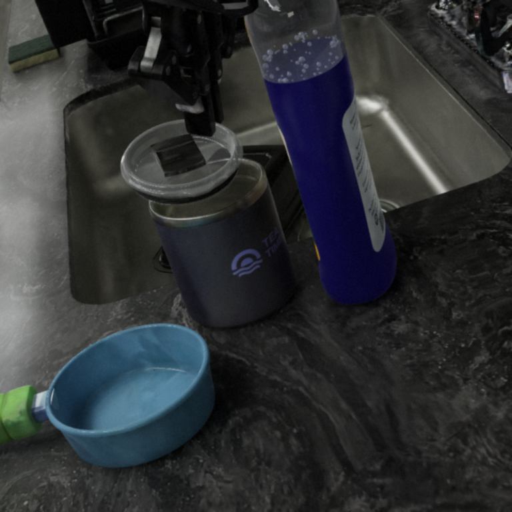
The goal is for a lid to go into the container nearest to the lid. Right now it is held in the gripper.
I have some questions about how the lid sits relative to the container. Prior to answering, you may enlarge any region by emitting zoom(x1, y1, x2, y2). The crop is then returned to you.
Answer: zoom(60, 10, 310, 260)
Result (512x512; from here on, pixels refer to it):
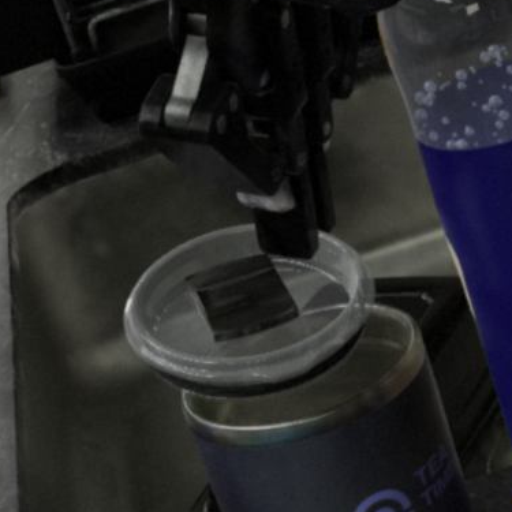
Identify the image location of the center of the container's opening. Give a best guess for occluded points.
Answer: (298, 362)
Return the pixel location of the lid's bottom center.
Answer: (255, 333)
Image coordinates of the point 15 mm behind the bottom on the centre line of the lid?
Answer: (248, 299)
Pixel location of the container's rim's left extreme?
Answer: (188, 400)
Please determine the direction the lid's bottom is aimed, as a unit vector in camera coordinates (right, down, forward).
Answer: [0.12, 0.75, 0.65]
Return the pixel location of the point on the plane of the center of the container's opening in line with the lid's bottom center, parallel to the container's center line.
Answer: (270, 376)
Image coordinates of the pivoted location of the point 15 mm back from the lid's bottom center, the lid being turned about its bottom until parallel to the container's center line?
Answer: (242, 296)
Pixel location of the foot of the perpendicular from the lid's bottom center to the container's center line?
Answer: (284, 320)
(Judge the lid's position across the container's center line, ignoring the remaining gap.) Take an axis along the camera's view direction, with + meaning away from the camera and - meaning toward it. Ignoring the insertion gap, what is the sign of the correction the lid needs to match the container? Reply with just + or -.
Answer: +
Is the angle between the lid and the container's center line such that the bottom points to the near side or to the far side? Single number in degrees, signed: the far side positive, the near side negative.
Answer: 11.9
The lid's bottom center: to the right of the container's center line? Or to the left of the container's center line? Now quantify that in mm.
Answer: Left, 11.3 mm
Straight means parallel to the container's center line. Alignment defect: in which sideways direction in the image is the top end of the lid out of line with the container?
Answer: Right
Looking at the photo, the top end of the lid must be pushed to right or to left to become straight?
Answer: left
